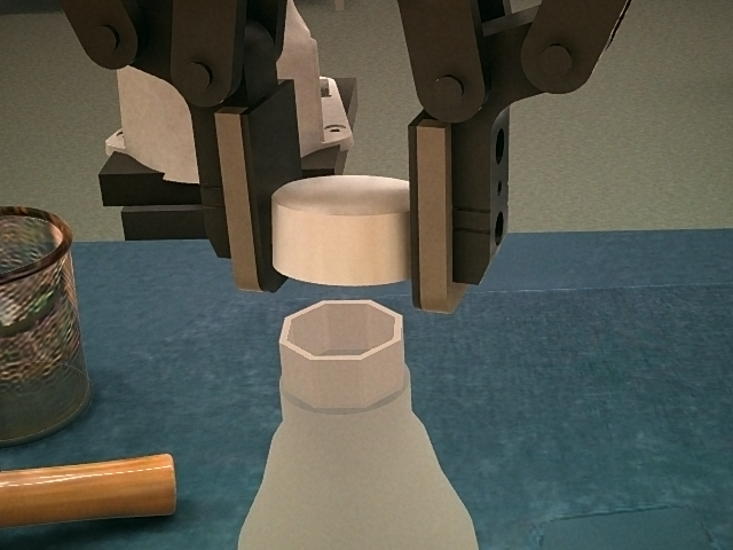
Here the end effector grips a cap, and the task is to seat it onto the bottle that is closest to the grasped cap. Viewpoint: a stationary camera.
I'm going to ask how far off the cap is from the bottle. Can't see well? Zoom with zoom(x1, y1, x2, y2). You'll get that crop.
zoom(200, 140, 470, 410)
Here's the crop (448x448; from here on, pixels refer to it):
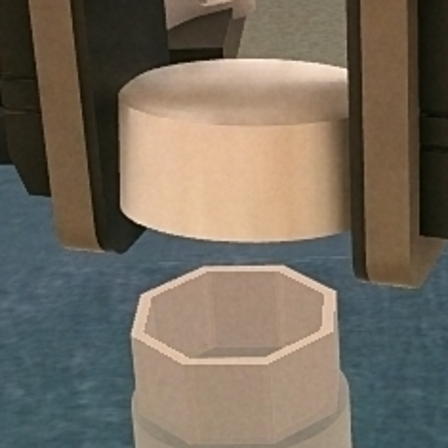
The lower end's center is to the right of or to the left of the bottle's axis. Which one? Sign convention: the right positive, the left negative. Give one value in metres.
0.003
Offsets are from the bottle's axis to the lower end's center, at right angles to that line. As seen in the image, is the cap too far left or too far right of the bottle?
Too far right
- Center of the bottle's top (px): [234, 312]
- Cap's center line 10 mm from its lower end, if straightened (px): [246, 124]
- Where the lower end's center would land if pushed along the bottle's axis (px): [258, 297]
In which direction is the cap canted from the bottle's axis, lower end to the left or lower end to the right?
Left
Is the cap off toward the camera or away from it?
away
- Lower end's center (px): [252, 203]
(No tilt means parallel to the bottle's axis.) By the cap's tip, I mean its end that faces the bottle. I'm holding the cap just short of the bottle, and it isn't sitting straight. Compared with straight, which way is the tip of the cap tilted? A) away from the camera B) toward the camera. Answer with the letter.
B
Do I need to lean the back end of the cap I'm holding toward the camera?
Yes.
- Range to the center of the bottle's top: 24.5 cm
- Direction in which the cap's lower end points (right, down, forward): [-0.01, 0.96, 0.29]
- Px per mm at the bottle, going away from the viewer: 4.2
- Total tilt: 11 degrees
